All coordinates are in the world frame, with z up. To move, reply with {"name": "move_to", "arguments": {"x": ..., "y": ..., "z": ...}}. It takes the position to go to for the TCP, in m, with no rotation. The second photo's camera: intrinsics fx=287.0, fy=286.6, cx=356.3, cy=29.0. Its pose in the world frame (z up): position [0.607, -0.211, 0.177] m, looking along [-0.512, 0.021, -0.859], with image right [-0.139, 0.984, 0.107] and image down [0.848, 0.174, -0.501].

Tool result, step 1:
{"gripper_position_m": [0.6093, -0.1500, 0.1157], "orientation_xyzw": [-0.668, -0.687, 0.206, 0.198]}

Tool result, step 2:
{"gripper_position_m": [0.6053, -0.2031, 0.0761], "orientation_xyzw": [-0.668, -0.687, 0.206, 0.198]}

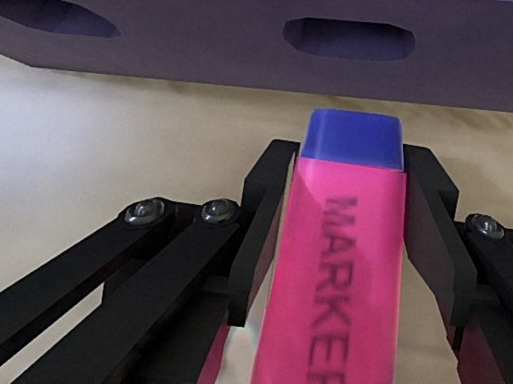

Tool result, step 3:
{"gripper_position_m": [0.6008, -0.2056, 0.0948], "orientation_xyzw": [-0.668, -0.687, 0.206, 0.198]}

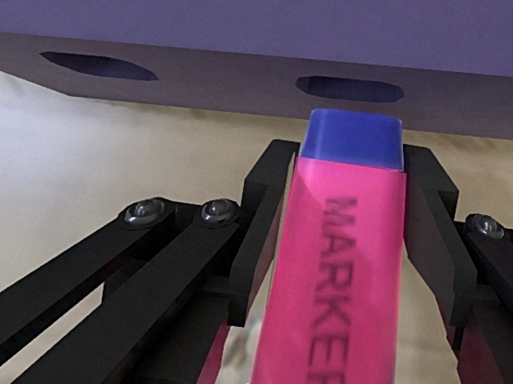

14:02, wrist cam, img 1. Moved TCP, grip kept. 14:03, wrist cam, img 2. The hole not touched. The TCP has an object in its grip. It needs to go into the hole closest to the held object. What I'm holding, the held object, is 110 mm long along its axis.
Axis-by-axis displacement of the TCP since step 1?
[-0.0085, -0.0556, -0.0209]
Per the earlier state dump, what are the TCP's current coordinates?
[0.6008, -0.2056, 0.0948]
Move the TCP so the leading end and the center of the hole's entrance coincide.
{"name": "move_to", "arguments": {"x": 0.5942, "y": -0.2084, "z": 0.0946}}
